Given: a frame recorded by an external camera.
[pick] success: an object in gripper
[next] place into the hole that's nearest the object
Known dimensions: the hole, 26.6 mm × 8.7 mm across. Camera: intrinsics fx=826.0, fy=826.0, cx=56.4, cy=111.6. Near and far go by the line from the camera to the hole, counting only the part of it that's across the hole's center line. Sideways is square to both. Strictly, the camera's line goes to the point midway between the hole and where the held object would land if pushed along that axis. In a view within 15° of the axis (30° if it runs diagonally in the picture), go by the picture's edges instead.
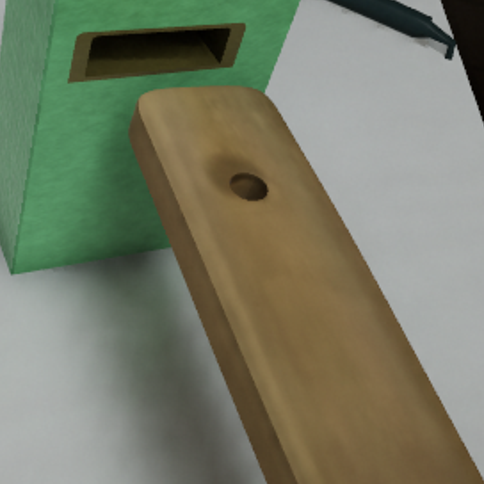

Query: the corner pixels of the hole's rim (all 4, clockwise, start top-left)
(92, 36), (233, 25), (220, 64), (84, 77)

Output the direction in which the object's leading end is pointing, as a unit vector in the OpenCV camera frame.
[-0.23, -0.71, 0.66]

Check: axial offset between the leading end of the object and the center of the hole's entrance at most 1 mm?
No

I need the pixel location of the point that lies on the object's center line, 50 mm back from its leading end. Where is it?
(321, 366)

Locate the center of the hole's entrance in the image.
(159, 51)

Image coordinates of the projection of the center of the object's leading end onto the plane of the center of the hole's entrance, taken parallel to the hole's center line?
(171, 65)

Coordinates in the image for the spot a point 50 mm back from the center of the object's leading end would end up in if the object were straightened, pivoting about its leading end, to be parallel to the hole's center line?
(355, 346)

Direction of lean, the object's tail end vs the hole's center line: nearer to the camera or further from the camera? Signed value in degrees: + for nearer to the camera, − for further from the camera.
-1

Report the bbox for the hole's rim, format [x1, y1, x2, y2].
[84, 25, 233, 77]

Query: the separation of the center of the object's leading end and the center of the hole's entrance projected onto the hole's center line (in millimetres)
9.0 mm

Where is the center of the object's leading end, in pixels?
(192, 98)

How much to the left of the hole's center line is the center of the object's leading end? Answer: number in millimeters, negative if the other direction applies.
-0.3

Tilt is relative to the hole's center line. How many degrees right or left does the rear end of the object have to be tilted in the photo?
6° right.

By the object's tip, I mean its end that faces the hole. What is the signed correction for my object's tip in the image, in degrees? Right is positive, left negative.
-6°

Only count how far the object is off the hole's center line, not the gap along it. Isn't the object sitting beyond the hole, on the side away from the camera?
Yes

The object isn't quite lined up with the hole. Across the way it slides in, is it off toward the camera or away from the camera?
away

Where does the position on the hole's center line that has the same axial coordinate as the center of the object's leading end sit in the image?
(180, 83)

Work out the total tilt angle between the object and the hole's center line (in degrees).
6°
